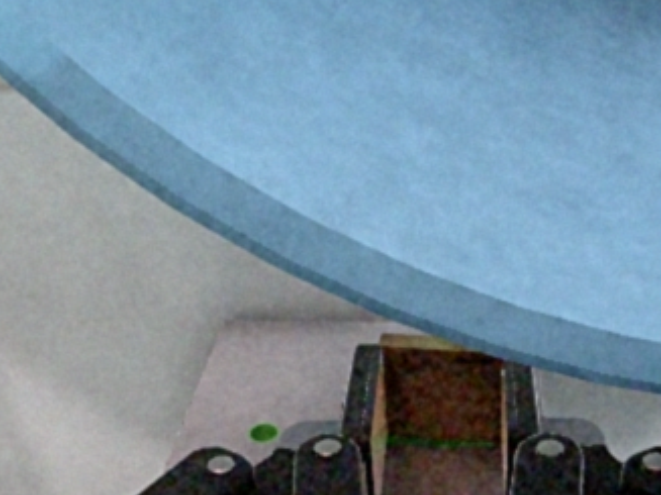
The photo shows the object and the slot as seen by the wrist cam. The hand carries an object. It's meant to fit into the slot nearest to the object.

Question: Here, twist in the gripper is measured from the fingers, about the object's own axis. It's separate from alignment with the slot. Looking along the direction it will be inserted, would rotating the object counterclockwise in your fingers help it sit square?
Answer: Yes

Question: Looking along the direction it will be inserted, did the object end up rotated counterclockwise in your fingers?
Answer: No

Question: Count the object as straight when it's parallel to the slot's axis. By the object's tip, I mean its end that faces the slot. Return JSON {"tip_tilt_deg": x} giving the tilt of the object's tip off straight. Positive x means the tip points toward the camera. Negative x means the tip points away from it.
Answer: {"tip_tilt_deg": 3}

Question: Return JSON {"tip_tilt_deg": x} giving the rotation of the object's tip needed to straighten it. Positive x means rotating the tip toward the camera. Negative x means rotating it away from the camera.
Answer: {"tip_tilt_deg": -3}

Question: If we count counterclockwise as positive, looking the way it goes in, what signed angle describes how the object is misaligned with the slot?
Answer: -6°

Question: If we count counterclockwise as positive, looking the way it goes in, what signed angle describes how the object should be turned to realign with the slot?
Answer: 6°

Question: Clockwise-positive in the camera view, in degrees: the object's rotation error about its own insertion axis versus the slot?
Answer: 6°
